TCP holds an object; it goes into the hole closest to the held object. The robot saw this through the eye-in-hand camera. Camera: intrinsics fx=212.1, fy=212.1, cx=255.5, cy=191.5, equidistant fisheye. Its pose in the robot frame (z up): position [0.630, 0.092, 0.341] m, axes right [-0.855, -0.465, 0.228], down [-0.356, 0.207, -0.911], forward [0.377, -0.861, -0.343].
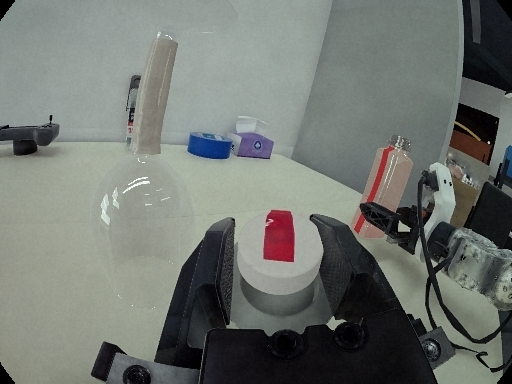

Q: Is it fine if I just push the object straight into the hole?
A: No. Tilt the object's back end 3° right, pivoting on its leading end. Move the object 3.3 mm right and 5.2 mm to the near side. Then slide it straight in.

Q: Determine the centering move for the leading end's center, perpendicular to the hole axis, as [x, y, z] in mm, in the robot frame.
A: [-4.5, 3.9, -1.5]

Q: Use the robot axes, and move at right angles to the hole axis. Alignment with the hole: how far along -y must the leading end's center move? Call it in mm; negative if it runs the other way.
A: -3.9

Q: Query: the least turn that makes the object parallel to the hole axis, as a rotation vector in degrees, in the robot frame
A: [0, -3, 1]

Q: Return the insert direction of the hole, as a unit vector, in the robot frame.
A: [0.00, -0.36, -0.93]

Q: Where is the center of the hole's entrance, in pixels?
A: x=280, y=278

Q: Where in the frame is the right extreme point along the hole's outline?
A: x=319, y=287

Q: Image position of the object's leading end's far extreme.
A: x=287, y=228

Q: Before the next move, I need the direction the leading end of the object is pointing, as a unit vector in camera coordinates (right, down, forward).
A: [0.01, 0.80, 0.60]

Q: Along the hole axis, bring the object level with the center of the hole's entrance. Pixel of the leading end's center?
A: x=276, y=268

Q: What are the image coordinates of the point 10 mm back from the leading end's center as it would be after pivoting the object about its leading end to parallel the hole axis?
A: x=282, y=245

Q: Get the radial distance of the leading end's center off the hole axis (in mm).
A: 6.1
